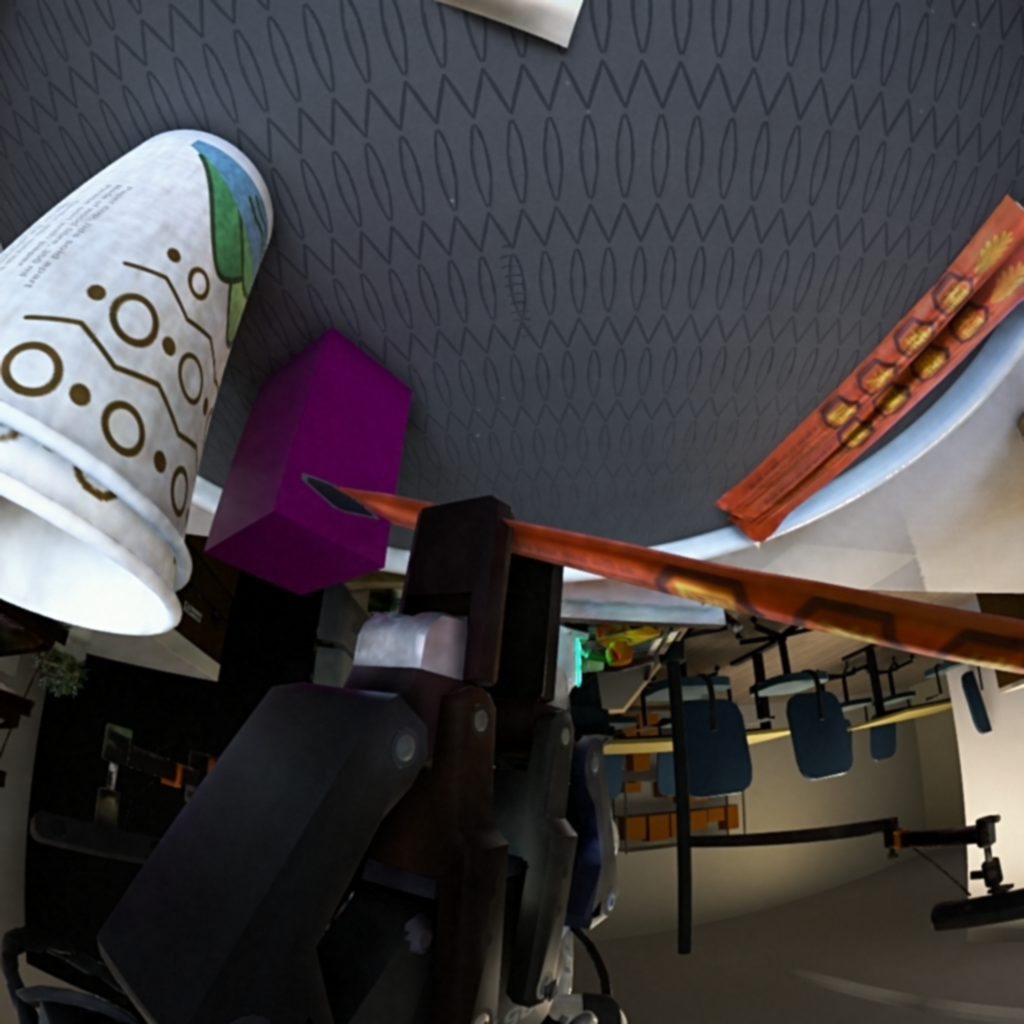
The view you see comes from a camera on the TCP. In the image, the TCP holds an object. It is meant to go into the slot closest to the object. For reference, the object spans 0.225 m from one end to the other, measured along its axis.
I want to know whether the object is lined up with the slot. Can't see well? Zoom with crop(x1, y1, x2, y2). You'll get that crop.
crop(260, 170, 710, 620)
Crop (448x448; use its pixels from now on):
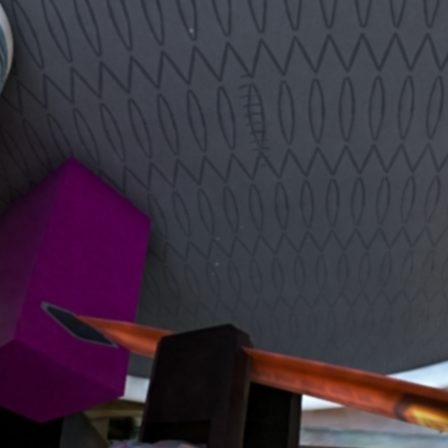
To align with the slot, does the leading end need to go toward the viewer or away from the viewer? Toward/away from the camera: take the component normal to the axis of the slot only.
Away
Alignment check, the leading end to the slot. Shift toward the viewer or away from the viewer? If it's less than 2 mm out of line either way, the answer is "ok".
Away
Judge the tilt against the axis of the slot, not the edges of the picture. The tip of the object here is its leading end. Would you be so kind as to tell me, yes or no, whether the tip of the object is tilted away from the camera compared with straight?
Yes
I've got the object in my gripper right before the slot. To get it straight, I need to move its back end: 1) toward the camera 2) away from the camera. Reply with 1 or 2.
2
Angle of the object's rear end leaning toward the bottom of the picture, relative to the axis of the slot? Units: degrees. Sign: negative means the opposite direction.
+22
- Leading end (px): [105, 334]
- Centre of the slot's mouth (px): [81, 328]
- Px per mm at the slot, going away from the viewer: 2.2
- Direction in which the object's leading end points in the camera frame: [-0.79, -0.15, 0.60]
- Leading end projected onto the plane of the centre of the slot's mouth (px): [72, 349]
